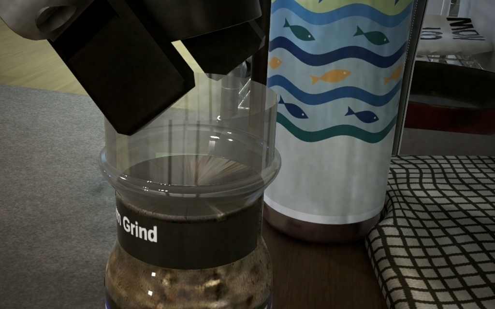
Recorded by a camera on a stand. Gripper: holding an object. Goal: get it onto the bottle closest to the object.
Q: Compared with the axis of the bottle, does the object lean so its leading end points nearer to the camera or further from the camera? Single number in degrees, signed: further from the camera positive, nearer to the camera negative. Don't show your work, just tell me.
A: -7
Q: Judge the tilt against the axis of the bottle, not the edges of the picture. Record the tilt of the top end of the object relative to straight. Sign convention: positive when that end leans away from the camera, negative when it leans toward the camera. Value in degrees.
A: 7°
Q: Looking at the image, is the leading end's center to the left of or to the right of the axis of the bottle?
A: Left
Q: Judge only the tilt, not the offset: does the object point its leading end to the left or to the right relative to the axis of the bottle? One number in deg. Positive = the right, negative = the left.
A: 15
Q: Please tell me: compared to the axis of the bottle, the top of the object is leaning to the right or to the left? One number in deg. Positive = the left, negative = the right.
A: 15
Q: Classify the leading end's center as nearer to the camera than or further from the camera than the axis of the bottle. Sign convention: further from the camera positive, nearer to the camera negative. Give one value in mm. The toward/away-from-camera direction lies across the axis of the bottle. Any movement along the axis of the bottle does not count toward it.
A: 1.4
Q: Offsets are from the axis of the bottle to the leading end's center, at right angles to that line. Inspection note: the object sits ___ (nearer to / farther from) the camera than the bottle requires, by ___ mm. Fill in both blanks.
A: Farther from, 1.4 mm
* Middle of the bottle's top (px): [191, 151]
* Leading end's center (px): [167, 37]
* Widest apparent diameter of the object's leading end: 197 px
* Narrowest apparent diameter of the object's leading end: 11 px
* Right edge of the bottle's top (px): [281, 151]
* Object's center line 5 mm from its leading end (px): [162, 18]
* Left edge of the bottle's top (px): [98, 151]
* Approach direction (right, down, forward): [-0.05, 0.93, 0.37]
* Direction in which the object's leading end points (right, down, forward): [0.22, 0.94, 0.27]
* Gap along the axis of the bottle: 32.3 mm
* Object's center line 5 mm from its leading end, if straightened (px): [167, 18]
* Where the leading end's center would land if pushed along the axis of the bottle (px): [167, 149]
